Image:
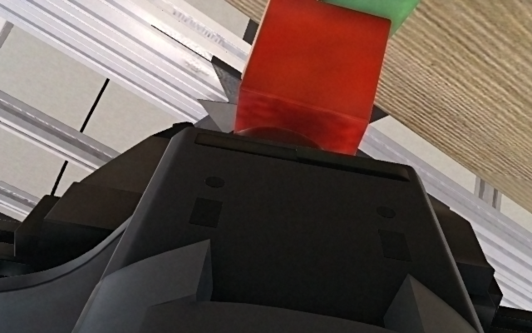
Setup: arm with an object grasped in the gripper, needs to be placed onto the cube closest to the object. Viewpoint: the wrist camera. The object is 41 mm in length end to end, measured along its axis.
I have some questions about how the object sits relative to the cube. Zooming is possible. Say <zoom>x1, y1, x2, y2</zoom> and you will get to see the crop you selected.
<zoom>140, 0, 440, 300</zoom>
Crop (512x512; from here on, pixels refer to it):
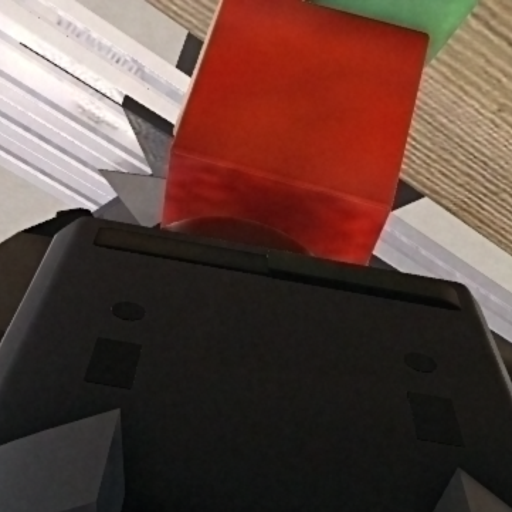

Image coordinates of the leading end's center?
(227,293)

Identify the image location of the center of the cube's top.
(265,238)

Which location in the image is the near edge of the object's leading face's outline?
(246,212)

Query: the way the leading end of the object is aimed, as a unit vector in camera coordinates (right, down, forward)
[0.12, -0.70, 0.70]

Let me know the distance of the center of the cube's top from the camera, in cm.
14.5 cm

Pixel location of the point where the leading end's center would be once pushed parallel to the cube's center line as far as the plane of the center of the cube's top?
(244,235)

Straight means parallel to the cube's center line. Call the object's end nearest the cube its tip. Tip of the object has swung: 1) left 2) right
1

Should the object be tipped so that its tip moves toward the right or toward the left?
Its tip should move toward the right.

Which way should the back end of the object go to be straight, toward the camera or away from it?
Away from the camera, by 18°.

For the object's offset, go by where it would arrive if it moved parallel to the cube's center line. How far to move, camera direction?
1 mm toward the camera.

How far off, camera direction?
1 mm too far from the camera.

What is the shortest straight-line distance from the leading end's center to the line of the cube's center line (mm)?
3
